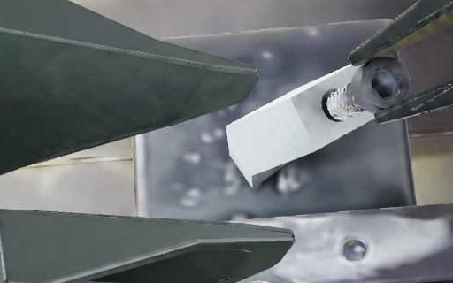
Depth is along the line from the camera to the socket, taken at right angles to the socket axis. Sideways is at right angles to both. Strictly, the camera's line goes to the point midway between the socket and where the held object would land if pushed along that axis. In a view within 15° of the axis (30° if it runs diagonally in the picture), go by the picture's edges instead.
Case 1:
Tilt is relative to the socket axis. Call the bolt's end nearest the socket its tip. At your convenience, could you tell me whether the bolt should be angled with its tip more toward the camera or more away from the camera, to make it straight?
Toward
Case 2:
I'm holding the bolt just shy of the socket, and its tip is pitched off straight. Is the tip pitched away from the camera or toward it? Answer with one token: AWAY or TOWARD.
AWAY
